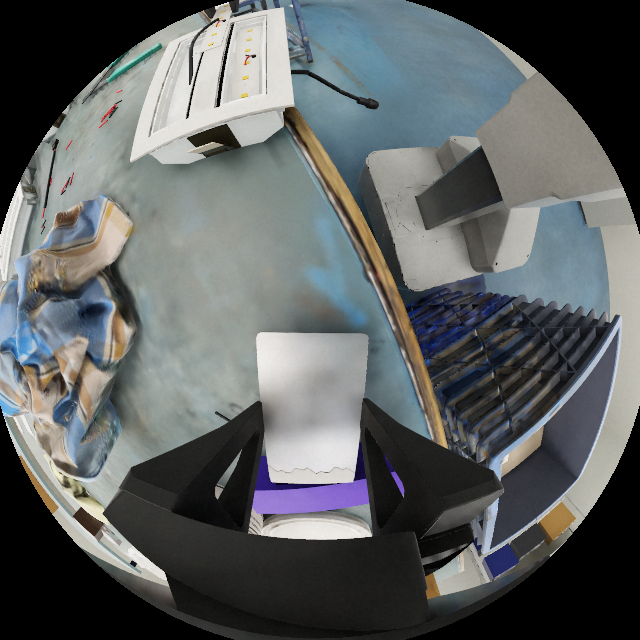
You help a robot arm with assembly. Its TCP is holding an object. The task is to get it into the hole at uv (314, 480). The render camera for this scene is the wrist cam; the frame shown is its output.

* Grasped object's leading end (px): (312, 482)
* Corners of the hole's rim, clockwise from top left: (276, 481), (353, 472), (354, 475), (275, 485)
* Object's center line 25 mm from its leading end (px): (311, 454)
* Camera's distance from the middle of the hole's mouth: 16.1 cm
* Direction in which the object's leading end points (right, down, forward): [-0.02, 0.99, 0.13]
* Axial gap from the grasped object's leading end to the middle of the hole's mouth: 7.1 mm
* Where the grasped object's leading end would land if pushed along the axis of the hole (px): (314, 489)
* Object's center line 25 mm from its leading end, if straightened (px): (301, 456)
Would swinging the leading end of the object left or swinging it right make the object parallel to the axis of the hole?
Right
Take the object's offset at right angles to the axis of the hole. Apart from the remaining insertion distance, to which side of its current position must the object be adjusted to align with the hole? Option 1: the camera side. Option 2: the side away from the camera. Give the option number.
2
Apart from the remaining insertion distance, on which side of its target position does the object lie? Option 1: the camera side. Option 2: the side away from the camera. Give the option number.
1
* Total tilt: 13 degrees
